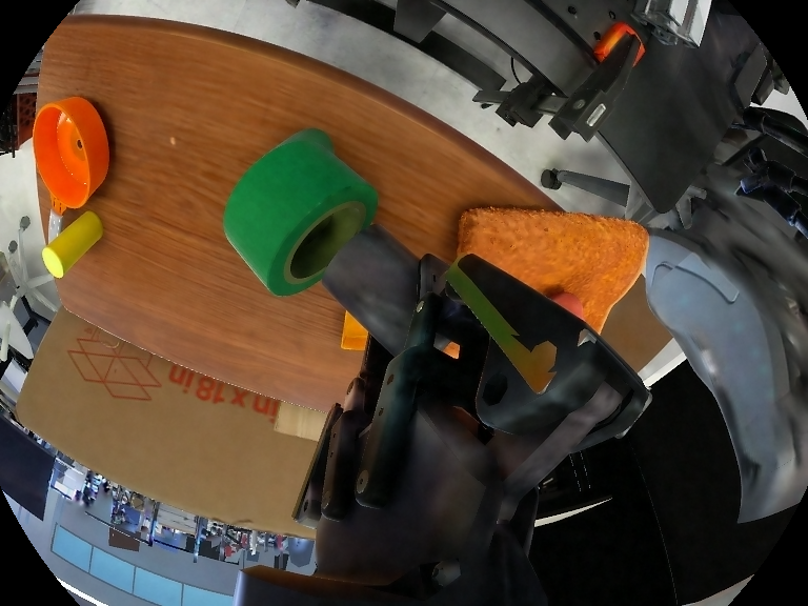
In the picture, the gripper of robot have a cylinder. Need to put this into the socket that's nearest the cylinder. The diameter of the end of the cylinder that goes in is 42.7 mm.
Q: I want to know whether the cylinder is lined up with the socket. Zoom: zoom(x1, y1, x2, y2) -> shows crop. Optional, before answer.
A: zoom(260, 110, 540, 390)
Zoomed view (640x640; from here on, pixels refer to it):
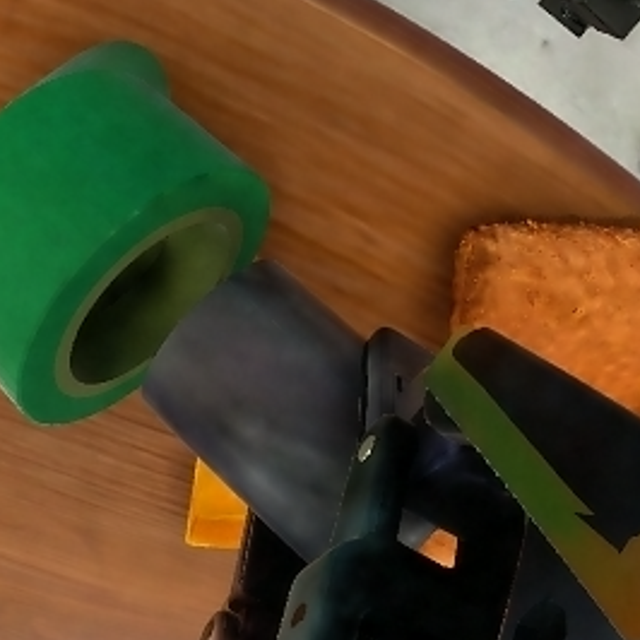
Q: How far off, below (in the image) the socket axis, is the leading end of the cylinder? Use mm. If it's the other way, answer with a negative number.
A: -5
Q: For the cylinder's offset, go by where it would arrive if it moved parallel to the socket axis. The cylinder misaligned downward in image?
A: No
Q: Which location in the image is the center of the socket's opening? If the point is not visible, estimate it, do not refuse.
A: [153, 306]
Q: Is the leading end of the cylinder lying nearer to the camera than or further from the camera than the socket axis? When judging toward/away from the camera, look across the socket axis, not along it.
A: further
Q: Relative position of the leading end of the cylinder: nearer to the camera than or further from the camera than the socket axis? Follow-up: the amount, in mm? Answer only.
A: further, 3 mm
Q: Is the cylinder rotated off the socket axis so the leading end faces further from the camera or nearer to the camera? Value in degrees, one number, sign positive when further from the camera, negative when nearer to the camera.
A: 0
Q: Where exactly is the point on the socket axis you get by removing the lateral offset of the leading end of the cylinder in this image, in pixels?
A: [194, 348]
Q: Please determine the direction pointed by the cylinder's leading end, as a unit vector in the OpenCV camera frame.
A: [-0.73, -0.68, 0.08]
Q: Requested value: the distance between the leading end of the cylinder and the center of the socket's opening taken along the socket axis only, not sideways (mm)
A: 14 mm
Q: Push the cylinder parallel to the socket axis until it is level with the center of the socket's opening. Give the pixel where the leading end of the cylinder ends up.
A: [171, 294]
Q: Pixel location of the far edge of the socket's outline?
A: [179, 330]
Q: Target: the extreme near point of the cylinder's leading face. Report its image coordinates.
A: [190, 309]
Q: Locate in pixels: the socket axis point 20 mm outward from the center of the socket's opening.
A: [214, 367]
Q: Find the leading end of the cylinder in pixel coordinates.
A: [213, 334]
